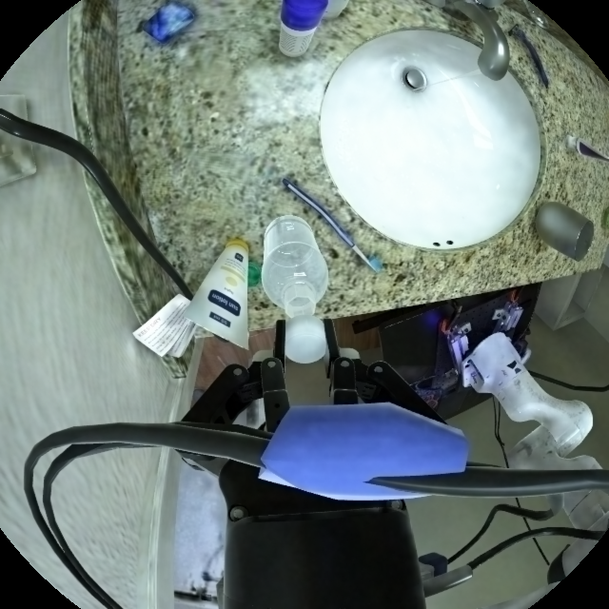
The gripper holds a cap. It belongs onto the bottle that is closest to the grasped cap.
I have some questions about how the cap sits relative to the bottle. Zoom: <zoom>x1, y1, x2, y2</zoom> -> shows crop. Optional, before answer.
<zoom>250, 260, 350, 360</zoom>
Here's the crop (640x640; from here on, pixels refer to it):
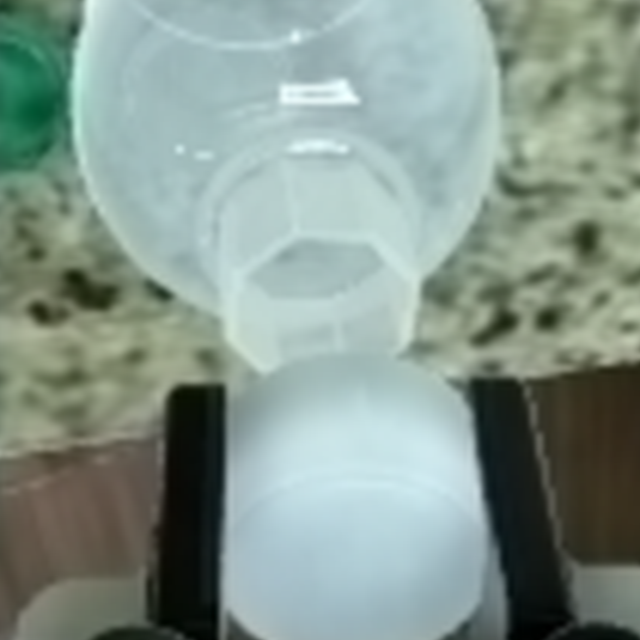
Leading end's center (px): [347, 454]
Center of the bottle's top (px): [322, 311]
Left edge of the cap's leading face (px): [216, 471]
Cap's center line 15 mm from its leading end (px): [352, 552]
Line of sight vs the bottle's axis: 36°
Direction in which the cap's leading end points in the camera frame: [-0.04, -0.59, 0.81]
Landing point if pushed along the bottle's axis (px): [328, 352]
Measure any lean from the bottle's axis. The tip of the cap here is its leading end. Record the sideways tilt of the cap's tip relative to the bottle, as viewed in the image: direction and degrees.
Right, 5°
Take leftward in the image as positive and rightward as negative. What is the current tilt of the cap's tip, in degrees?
-5°
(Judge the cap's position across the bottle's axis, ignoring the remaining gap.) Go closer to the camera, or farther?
Closer.
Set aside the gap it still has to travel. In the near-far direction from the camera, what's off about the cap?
It's too far from the camera.
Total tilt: 5°
